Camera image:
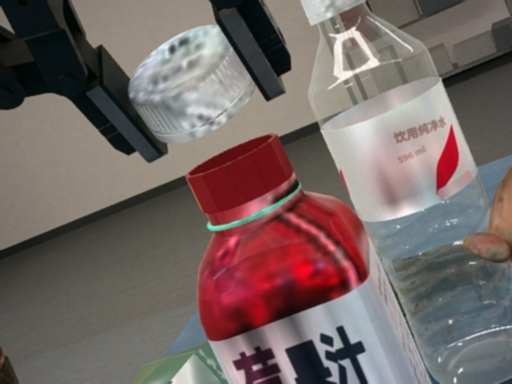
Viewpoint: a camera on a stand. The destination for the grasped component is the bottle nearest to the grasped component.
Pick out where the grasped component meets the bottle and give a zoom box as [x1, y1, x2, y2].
[120, 40, 310, 230]
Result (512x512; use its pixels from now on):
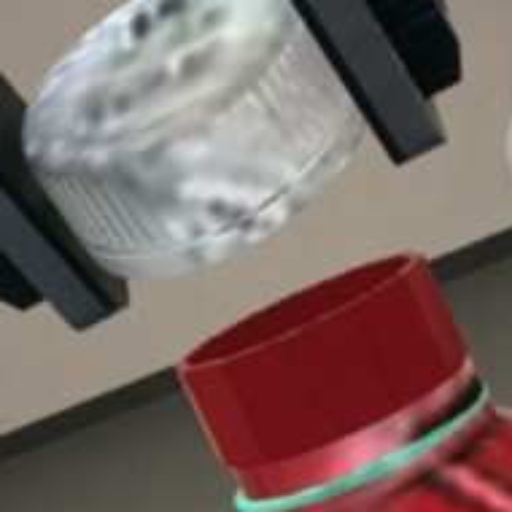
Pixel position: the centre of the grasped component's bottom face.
x=225, y=163
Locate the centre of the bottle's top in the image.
x=297, y=310
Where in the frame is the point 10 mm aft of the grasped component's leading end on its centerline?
x=184, y=102
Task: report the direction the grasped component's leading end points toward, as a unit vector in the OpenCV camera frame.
[0.46, 0.67, 0.59]
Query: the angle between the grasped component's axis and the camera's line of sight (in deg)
61.8
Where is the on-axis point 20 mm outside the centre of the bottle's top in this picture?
x=229, y=163
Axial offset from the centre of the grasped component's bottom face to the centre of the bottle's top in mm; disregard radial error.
20.2 mm
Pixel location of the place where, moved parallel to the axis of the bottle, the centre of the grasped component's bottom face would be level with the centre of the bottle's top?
x=294, y=311
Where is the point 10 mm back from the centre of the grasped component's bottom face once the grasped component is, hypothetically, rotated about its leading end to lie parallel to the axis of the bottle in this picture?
x=190, y=89
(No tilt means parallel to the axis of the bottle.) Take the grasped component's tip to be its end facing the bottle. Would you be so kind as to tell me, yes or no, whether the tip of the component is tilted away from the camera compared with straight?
Yes
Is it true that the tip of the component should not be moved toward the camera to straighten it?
No
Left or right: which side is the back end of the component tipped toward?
Left
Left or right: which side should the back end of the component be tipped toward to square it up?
Right
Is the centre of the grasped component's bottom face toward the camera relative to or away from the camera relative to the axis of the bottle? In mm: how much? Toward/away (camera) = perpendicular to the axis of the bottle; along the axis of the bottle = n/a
Can't tell exactly from this view: probably between 6.0 mm toward and 6.0 mm away. I'd look again from closer, or from another side.
